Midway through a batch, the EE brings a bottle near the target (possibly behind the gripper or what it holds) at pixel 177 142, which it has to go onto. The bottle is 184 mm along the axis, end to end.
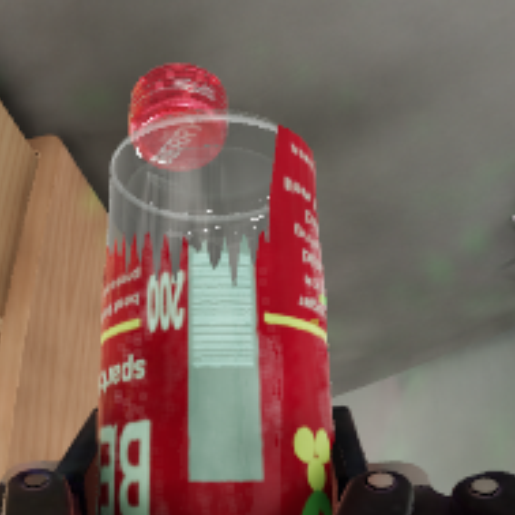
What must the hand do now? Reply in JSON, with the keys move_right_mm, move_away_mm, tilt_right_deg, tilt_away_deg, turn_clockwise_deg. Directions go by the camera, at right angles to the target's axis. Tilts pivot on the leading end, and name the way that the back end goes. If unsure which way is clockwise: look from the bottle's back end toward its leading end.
{"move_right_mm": -9.4, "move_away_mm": 0.0, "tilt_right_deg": 0, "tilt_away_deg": -11, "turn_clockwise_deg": 0}
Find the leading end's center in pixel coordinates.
(211, 160)
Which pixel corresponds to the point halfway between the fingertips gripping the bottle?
(221, 438)
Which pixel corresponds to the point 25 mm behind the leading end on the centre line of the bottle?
(212, 245)
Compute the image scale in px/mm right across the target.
3.6
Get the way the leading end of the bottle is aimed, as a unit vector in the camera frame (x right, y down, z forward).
[-0.02, -0.84, 0.54]
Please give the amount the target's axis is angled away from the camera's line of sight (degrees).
45
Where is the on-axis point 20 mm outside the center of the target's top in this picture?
(175, 198)
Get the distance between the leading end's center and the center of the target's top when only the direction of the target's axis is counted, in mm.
6.5
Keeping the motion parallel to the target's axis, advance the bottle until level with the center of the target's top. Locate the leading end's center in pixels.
(211, 143)
